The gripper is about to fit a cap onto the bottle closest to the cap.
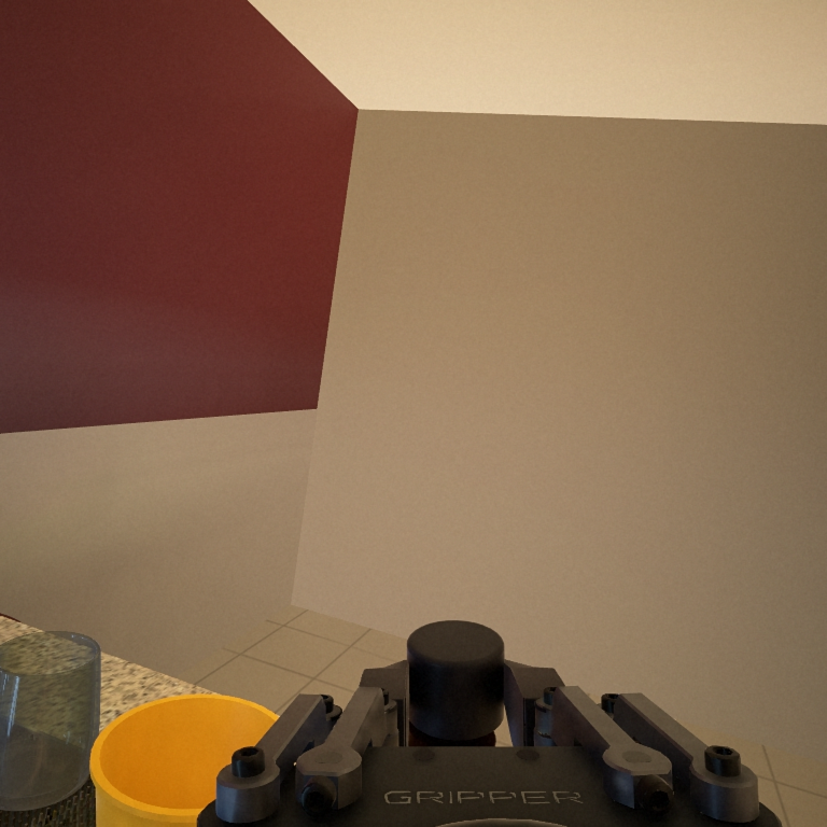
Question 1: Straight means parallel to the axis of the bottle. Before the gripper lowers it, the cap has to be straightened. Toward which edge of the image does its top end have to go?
Right
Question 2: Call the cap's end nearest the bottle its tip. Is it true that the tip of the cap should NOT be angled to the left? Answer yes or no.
no
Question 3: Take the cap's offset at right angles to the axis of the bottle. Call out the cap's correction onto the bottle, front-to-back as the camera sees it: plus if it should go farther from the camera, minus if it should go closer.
-4.7 mm
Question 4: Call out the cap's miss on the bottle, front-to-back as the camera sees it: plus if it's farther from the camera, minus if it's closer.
+4.7 mm
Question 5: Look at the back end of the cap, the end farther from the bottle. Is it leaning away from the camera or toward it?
Toward it
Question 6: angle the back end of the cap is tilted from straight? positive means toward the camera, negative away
+3.2°
